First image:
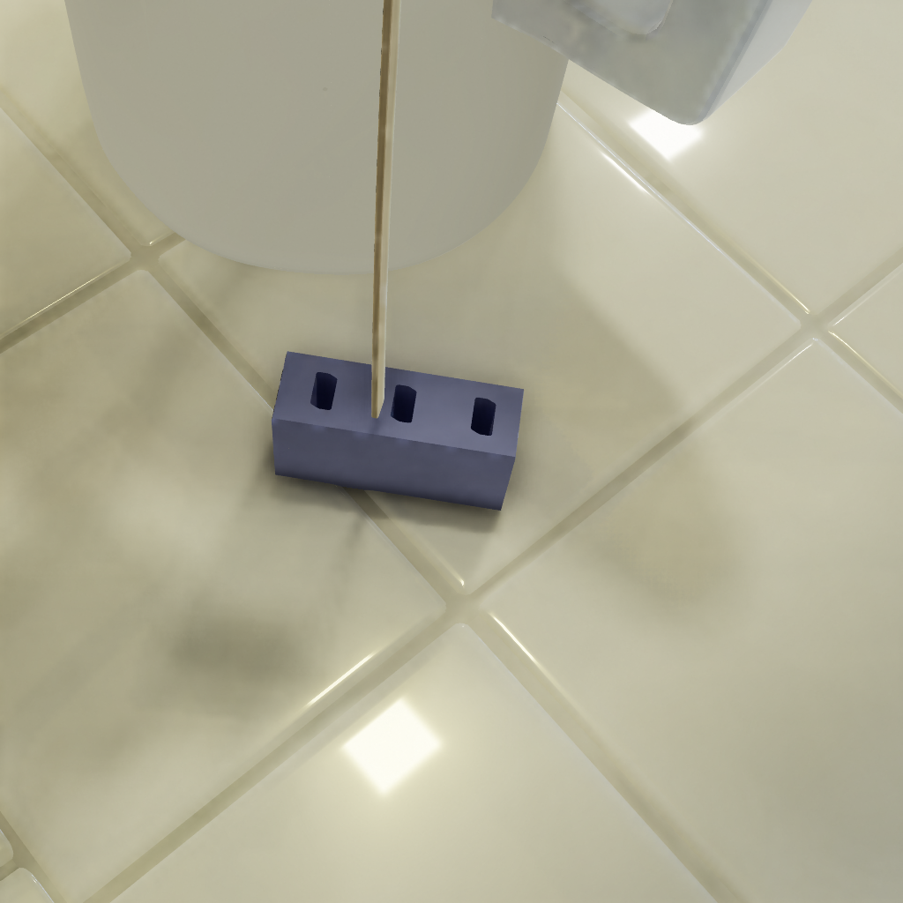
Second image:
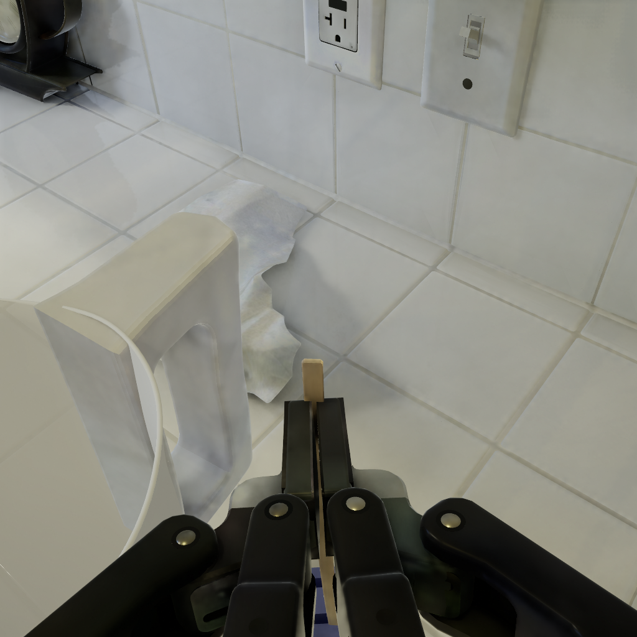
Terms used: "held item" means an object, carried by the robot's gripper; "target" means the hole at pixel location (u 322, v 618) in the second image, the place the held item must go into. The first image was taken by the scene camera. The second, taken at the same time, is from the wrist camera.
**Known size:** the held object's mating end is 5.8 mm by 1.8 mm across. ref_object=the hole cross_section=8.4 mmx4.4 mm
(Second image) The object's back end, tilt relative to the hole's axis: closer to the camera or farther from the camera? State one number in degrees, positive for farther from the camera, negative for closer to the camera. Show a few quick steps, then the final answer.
If it were straight, the object would be seen about 20° from end-on
It's seen about 19° from end-on
Its back end leans 20 - 19 = 1° closer to the camera, so its leading end points farther from the camera
So: -1

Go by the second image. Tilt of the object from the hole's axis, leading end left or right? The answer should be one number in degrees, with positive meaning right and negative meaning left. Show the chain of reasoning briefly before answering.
Leading end at [334, 623]
50 mm back along its center line: [330, 576]
If it were straight, that would be at [332, 574]
The difference has a component of 2.3 px left
At about 2.61 px/mm, that's 2.3 / 2.61 = 0.9 mm
Its back end leans asin(0.9 / 50) = 1° that way, so its leading end points right
So: 1

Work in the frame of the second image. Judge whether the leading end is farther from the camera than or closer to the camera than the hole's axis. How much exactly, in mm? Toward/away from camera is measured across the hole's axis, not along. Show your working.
The second image: leading end at [334, 623], hole at [322, 618]
The first image: leading end at [377, 408], hole at [403, 403]
Let g be the gap along the axis, d the offset away from the second image's camera, and s the offset to the right in the second image
s ≈ 5.1 mm
In the second image it looks -2.5 mm out along the axis: 0.35 g + 0.94 d - 0.02 s = -2.5
In the first image it looks -1.4 mm out along the axis: 0.49 g - 0.05 d - 0.87 s = -1.4
Solving: g = 5.7 mm, d = -4.7 mm
So: closer, 4.7 mm

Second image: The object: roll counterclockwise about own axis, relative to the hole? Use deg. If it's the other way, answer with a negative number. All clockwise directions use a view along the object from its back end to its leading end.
-7
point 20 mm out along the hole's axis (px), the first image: [409, 352]
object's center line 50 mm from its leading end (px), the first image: [386, 256]
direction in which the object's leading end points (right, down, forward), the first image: [-0.08, 0.47, 0.88]
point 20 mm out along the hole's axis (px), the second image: [321, 600]
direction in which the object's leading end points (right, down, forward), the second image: [0.05, 0.69, 0.72]
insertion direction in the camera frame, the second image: [0.03, 0.70, 0.71]
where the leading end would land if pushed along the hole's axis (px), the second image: [334, 628]
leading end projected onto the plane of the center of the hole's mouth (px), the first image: [376, 422]

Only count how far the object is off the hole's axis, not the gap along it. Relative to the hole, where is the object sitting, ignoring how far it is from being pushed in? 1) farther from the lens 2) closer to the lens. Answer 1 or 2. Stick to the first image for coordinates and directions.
2

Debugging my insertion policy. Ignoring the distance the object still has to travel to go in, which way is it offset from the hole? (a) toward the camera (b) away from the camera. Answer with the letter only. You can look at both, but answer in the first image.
a

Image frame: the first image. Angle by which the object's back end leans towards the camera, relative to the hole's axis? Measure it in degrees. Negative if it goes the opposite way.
-1

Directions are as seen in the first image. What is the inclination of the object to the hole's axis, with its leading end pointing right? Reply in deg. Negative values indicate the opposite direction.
1
